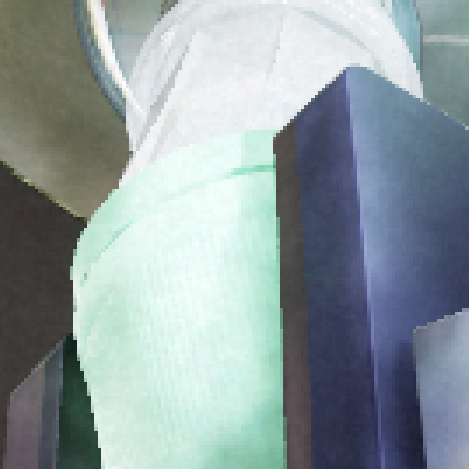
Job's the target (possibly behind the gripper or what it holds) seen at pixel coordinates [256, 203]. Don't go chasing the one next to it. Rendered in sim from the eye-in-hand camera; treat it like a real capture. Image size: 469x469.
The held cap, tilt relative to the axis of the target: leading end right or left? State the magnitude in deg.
Left, 21°

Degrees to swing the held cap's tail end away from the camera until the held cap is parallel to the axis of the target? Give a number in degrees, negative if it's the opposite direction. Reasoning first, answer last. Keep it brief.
Leading end at (246, 249)
10 mm back along its center line: (276, 361)
If it were straight, that would be at (234, 305)
The difference has a component of 55.2 px away from the camera
At about 13.84 px/mm, that's 55.2 / 13.84 = 4.0 mm
Its tail end leans asin(4.0 / 10) = 24° that way, so its leading end points toward the camera
Final answer: -24
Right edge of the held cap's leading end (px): (412, 238)
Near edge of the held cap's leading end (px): (303, 125)
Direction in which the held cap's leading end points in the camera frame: [-0.21, -0.67, 0.71]
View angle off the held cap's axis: 51°
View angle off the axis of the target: 21°
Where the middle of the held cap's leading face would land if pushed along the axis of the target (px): (255, 207)
